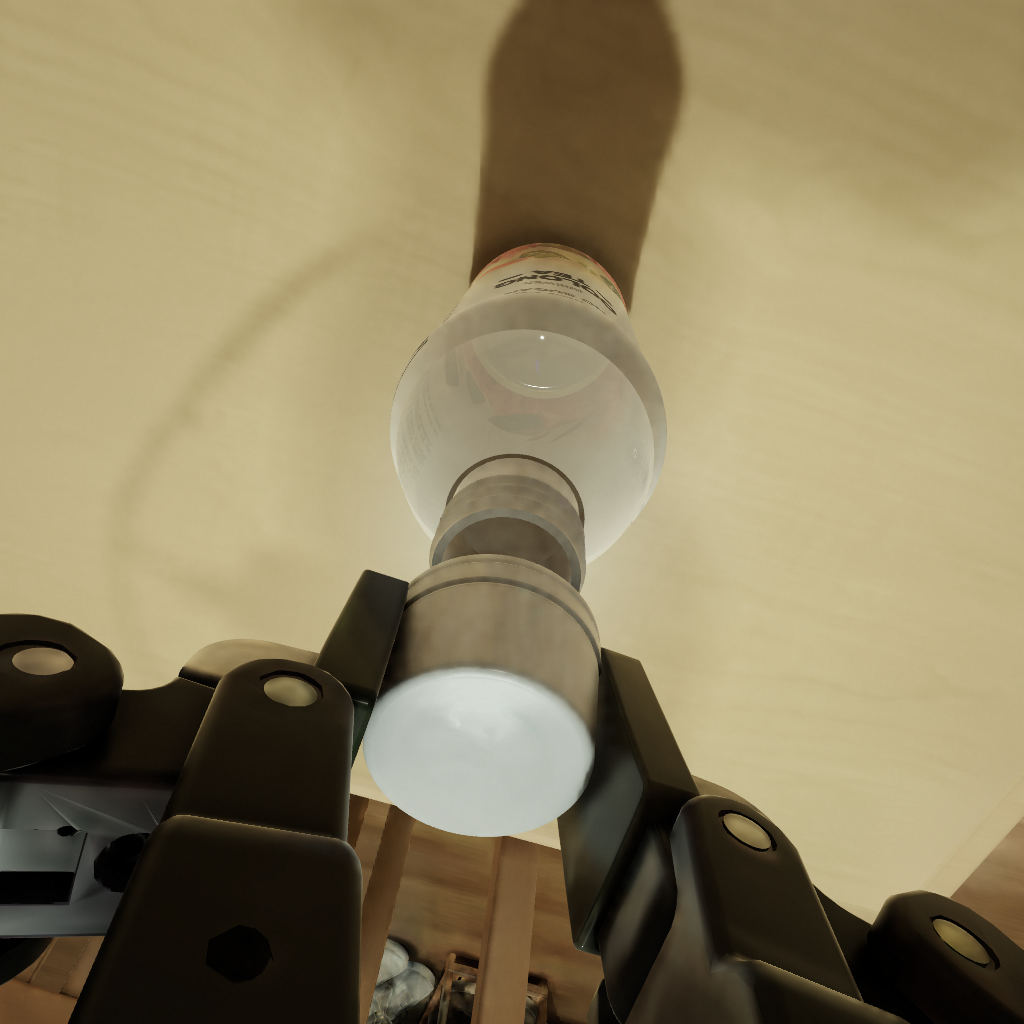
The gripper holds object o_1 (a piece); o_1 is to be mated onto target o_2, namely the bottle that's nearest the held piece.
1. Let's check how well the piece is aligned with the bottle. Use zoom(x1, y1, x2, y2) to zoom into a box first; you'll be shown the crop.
zoom(320, 450, 730, 860)
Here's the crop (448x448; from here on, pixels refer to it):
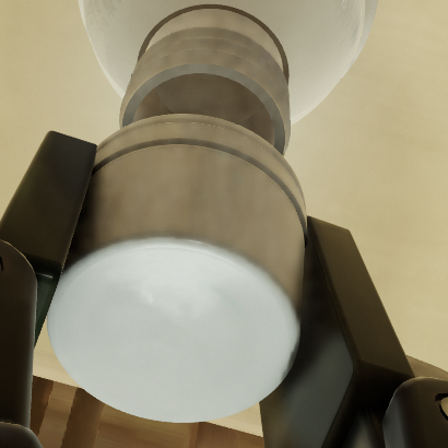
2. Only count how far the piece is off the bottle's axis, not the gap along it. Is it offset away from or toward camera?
Away
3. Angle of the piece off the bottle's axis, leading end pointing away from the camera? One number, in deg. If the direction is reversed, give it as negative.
-1
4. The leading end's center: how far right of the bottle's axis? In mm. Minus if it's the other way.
-0.3
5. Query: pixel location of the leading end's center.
x=188, y=212
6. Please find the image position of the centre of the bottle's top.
x=202, y=137
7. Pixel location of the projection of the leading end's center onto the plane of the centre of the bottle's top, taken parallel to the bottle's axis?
x=196, y=164
